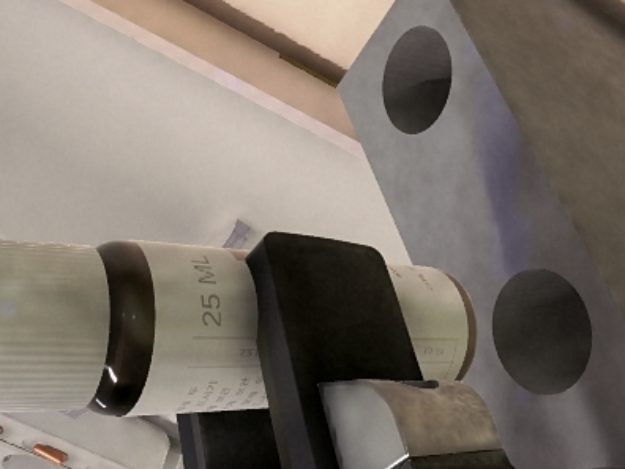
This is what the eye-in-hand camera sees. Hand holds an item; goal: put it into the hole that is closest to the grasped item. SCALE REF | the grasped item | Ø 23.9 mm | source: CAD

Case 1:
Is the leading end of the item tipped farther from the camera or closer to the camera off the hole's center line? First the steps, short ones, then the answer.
If it were straight, the item would be seen about 48° from end-on
It's seen about 46° from end-on
Its back end leans 48 - 46 = 2° closer to the camera, so its leading end points farther from the camera
Final answer: Farther

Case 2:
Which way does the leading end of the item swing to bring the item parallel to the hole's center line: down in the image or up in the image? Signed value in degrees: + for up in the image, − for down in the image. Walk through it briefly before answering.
Leading end at (435, 332)
50 mm back along its center line: (183, 328)
If it were straight, that would be at (179, 363)
The difference has a component of 33.6 px up in the image
At about 6.97 px/mm, that's 33.6 / 6.97 = 4.8 mm
Its back end leans asin(4.8 / 50) = 6° that way, so its leading end points down in the image
Final answer: 6

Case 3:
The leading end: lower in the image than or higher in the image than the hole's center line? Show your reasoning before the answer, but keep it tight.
Leading end at (435, 332), hole at (538, 331)
Gap along the axis ≈ 29.6 mm
Pushed straight in, it lands at (539, 319)
Its miss has a component of 11.8 px up in the image
Scale that way ≈ 4.79 px/mm
Offset = 11.8 / 4.79 = 2.5 mm
Final answer: Higher

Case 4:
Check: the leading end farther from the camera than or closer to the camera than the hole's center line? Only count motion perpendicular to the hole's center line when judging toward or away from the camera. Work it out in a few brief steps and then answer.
Leading end at (435, 332), hole at (538, 331)
Gap along the axis ≈ 29.6 mm
Pushed straight in, it lands at (539, 319)
Its miss has a component of 3.0 px closer to the camera
Scale that way ≈ 3.7 px/mm
Offset = 3.0 / 3.7 = 0.8 mm
Final answer: Closer
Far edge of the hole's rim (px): (492, 336)
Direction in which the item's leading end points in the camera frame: [0.78, 0.08, 0.62]
